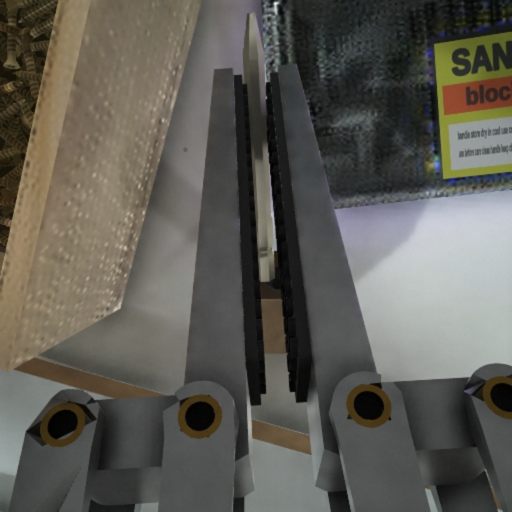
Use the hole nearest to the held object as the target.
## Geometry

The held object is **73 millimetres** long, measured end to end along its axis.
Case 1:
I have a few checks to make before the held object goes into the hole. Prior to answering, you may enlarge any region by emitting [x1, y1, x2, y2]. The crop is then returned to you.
[200, 190, 320, 310]
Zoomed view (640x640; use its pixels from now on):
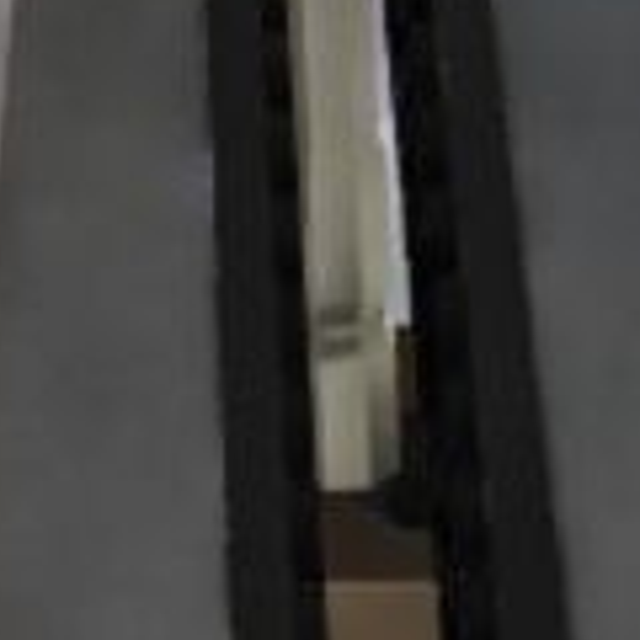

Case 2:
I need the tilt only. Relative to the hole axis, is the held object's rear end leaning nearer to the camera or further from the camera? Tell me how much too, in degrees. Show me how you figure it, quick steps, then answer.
If it were straight, the held object would be seen about 44° from end-on
It's seen about 57° from end-on
Its rear end leans 57 - 44 = 13° further from the camera, so its leading end points nearer to the camera
So: 13 deg further

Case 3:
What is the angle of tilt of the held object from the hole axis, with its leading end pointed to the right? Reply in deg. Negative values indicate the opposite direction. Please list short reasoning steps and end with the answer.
Leading end at [346, 460]
20 mm back along its center line: [330, 144]
If it were straight, that would be at [362, 195]
The difference has a component of 37.9 px to the left
At about 19.04 px/mm, that's 37.9 / 19.04 = 2.0 mm
Its rear end leans asin(2.0 / 20) = 6° that way, so its leading end points to the right
So: 6

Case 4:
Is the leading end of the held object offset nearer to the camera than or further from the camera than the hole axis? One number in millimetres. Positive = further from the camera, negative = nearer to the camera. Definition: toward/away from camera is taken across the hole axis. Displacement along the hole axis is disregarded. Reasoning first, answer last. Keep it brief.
Leading end at [346, 460], hole at [431, 469]
Gap along the axis ≈ 0.8 mm
Pushed straight in, it lands at [346, 470]
Its miss has a component of 8.0 px nearer to the camera
Scale that way ≈ 12.76 px/mm
Offset = 8.0 / 12.76 = 0.6 mm
So: -0.6
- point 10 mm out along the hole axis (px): [443, 343]
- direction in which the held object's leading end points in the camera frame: [0.05, 0.86, 0.51]
